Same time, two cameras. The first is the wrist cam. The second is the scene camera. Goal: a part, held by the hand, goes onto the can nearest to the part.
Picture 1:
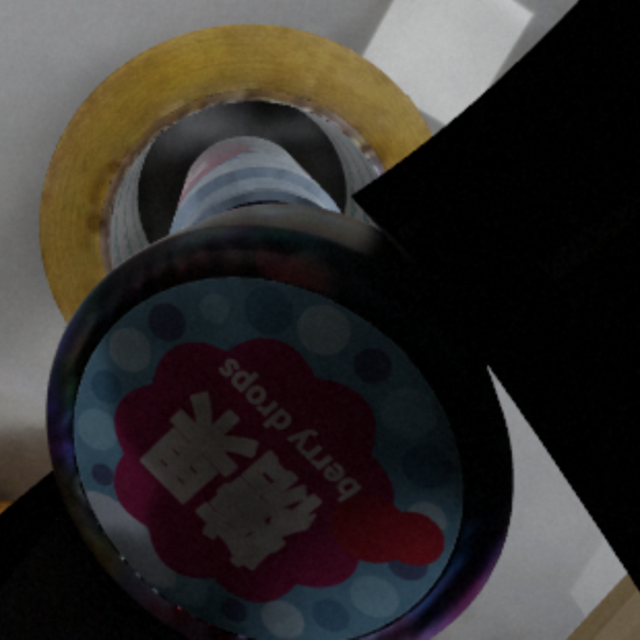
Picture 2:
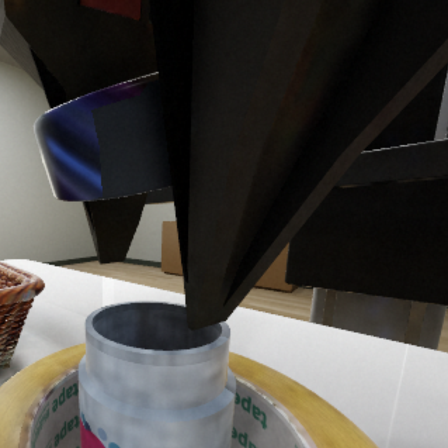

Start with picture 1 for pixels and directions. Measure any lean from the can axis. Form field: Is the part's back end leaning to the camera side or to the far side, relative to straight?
The back end leans 11° to the camera side.
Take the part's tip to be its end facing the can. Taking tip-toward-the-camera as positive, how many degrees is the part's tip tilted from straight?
-11 degrees
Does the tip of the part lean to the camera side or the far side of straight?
It leans to the far side, by 11°.
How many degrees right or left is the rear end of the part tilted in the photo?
18° left.
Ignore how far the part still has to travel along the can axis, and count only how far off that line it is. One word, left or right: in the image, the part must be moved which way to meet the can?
right
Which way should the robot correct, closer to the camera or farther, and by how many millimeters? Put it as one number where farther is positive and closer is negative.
+3 mm
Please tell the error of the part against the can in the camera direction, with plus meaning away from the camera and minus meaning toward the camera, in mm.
-3 mm
